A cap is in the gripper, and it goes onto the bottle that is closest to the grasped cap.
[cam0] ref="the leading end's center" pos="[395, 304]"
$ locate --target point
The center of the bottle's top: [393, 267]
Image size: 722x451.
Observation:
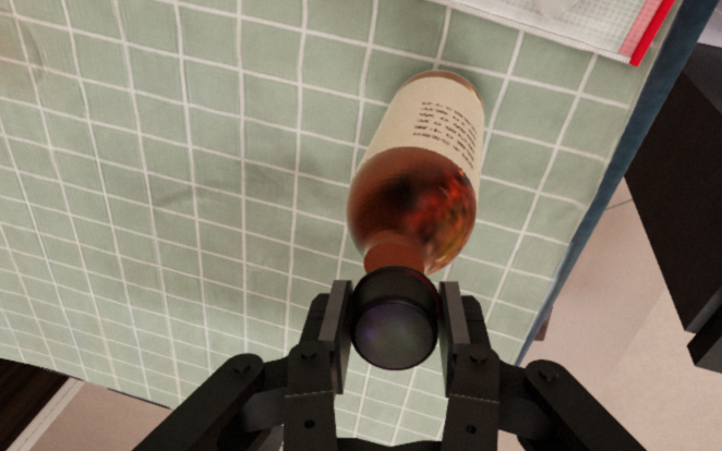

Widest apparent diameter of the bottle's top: 62 px
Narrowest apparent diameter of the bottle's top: 46 px
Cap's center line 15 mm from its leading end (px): [394, 326]
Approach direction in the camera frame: [0.22, -0.56, 0.80]
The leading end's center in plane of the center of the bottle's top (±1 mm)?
No
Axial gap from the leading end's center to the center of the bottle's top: 24.5 mm
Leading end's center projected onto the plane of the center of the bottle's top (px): [406, 263]
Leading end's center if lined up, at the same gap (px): [382, 308]
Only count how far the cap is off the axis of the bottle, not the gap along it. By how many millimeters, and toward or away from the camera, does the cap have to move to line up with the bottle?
4.2 mm away from the camera.
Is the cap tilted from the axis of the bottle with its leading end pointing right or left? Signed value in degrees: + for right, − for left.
-5.2
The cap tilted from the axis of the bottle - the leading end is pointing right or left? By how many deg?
5.2° left
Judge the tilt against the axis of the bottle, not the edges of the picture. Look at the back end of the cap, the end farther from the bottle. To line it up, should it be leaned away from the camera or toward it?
Away
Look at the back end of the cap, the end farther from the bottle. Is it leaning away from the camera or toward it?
Toward it
